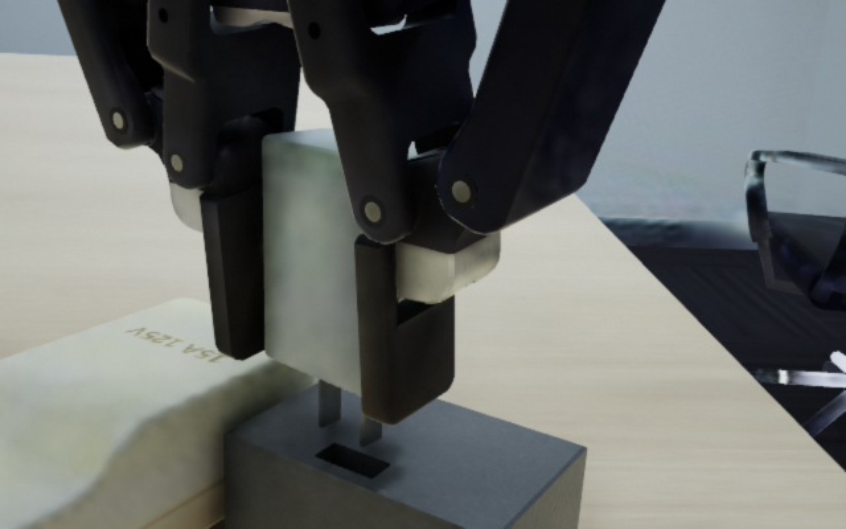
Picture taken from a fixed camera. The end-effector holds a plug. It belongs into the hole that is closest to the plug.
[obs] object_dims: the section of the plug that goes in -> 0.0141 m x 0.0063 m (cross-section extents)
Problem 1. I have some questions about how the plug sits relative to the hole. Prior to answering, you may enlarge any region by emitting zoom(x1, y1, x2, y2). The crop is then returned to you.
zoom(120, 159, 490, 529)
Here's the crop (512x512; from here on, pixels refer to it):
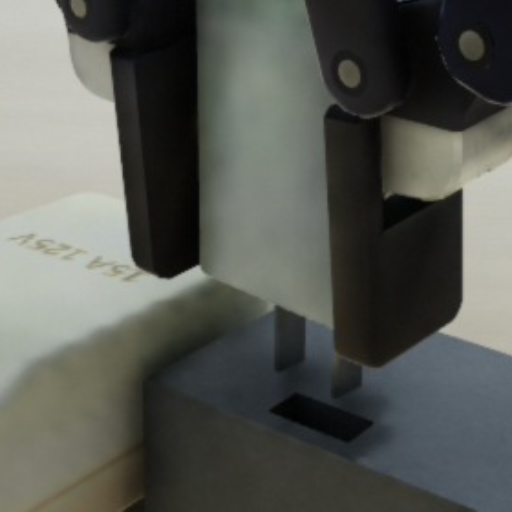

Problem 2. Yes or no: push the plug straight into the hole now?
No. Turn the plug 7.7° counterclockwise, as seen from its back end. Shift the plug 1 mm right and 10 mm toward the camera. Then guide it straight in.
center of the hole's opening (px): [321, 416]
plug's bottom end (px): [317, 378]
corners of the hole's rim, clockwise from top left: [266, 411], [296, 392], [376, 422], [348, 443]
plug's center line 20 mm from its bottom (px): [320, 262]
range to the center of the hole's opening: 19.3 cm
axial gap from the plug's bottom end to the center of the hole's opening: 1 mm
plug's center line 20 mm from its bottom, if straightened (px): [321, 262]
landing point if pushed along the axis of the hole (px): [317, 384]
